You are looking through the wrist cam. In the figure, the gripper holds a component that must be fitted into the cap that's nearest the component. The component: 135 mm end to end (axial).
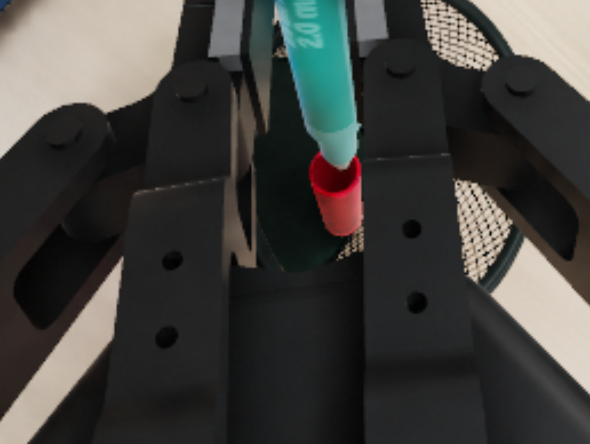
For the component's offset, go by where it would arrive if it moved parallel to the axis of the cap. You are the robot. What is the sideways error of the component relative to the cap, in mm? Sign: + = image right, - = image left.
+3 mm
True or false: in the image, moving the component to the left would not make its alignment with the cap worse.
True
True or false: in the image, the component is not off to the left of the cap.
True
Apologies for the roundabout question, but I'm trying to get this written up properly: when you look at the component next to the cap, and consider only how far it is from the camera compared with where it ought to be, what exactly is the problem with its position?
It's too close to the camera
